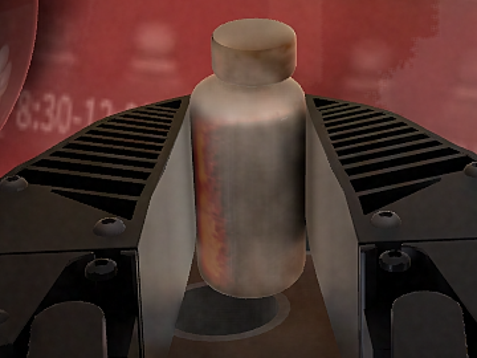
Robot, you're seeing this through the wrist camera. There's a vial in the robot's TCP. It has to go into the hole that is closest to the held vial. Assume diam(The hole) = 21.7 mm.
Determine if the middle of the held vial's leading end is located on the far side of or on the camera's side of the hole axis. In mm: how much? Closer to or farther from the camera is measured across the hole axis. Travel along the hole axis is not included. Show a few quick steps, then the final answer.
Leading end at (251, 267), hole at (221, 308)
Gap along the axis ≈ 5.6 mm
Pushed straight in, it lands at (252, 295)
Its miss has a component of 11.5 px away from the camera
Scale that way ≈ 2.29 px/mm
Offset = 11.5 / 2.29 = 5.0 mm
Answer: 5.0 mm to the far side

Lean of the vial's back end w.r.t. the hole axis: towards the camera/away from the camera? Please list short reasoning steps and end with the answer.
If it were straight, the vial would be seen about 67° from end-on
It's seen about 53° from end-on
Its back end leans 67 - 53 = 14° towards the camera, so its leading end points away from the camera
Answer: towards

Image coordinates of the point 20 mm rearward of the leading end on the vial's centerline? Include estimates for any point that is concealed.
(249, 177)

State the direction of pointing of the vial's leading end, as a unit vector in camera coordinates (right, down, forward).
[0.00, 0.93, 0.37]

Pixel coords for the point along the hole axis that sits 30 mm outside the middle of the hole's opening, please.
(217, 151)

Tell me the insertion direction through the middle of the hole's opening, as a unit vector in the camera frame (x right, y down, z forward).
[0.01, 0.99, 0.12]

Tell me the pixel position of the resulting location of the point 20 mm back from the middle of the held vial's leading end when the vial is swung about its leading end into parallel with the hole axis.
(250, 166)
